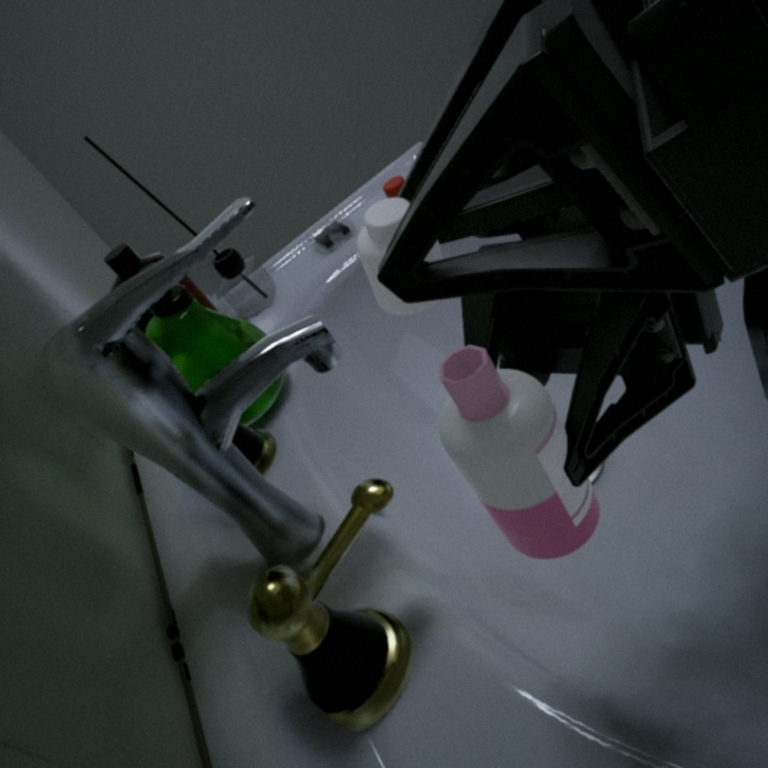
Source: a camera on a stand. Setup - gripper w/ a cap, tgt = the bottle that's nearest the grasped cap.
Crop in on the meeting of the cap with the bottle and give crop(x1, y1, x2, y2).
crop(290, 170, 560, 440)
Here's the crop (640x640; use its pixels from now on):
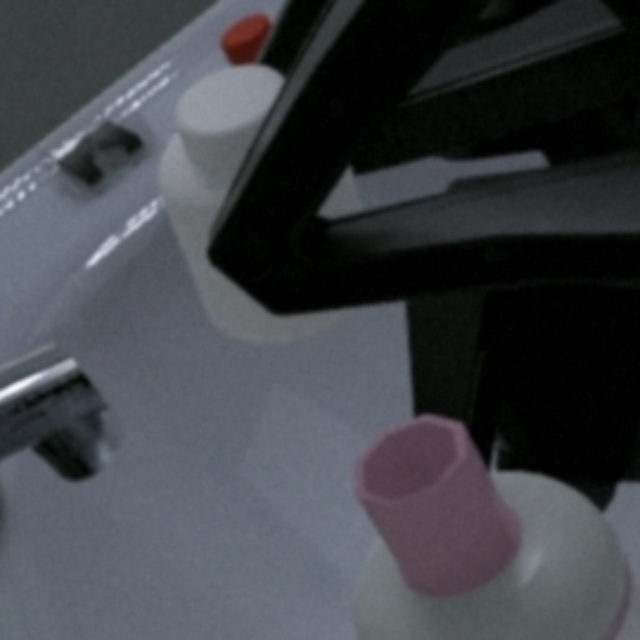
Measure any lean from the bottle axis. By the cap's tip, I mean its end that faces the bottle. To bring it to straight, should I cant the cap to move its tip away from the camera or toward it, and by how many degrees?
Tip toward the camera, 10°
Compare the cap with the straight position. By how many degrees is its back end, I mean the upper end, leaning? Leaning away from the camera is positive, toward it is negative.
-10°
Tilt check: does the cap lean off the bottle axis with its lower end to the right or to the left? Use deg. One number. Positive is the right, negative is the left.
-9
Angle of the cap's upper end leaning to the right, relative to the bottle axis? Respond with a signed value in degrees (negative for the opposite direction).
9
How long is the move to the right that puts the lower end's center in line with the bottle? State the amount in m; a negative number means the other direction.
0.002
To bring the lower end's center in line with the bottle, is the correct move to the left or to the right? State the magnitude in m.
0.002 m right
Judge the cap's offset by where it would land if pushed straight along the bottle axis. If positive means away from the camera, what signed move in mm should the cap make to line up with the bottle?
-5 mm
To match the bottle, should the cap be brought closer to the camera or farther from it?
Closer
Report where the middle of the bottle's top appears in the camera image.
[409, 459]
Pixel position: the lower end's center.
[288, 281]
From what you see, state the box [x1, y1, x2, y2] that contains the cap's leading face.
[204, 222, 375, 344]
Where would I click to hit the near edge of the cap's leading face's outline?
[316, 333]
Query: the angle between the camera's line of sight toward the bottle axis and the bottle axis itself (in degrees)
51
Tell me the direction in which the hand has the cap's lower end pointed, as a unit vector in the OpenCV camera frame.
[0.27, 0.62, 0.73]
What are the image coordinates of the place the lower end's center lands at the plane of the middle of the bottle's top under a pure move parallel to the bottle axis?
[387, 448]
